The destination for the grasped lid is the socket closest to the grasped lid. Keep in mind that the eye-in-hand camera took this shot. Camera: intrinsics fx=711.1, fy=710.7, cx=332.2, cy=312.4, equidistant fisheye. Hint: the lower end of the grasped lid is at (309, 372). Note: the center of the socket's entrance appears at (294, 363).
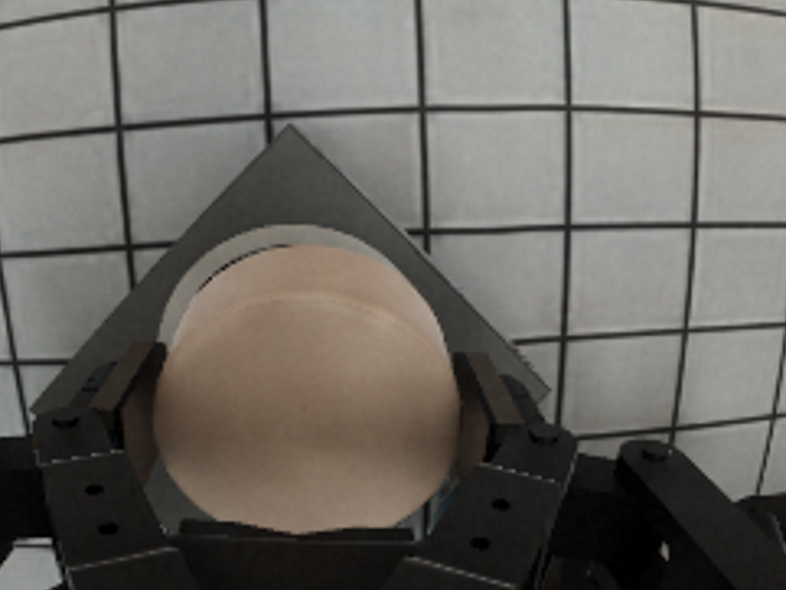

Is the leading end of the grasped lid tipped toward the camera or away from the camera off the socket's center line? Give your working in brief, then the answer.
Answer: If it were straight, the grasped lid would be seen about 21° from end-on
It's seen about 31° from end-on
Its back end leans 31 - 21 = 10° away from the camera, so its leading end points toward the camera
Answer: Toward
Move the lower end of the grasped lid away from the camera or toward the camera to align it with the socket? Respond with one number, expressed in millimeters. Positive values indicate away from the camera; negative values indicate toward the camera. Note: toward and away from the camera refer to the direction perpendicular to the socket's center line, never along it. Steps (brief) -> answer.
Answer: Leading end at (309, 372), socket at (294, 363)
Gap along the axis ≈ 31.0 mm
Pushed straight in, it lands at (311, 333)
Its miss has a component of 31.5 px toward the camera
Scale that way ≈ 3.45 px/mm
Offset = 31.5 / 3.45 = 9.1 mm
Answer: +9.1
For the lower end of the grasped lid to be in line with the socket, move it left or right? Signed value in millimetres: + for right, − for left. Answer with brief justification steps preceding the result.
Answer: Leading end at (309, 372), socket at (294, 363)
Gap along the axis ≈ 31.0 mm
Pushed straight in, it lands at (311, 333)
Its miss has a component of 14.4 px right
Scale that way ≈ 3.64 px/mm
Offset = 14.4 / 3.64 = 4.0 mm
Answer: -4.0
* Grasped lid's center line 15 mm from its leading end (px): (307, 409)
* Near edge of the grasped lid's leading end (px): (321, 244)
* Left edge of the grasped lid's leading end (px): (173, 361)
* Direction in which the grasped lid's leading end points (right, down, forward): [0.00, -0.45, 0.89]
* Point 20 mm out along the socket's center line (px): (291, 390)
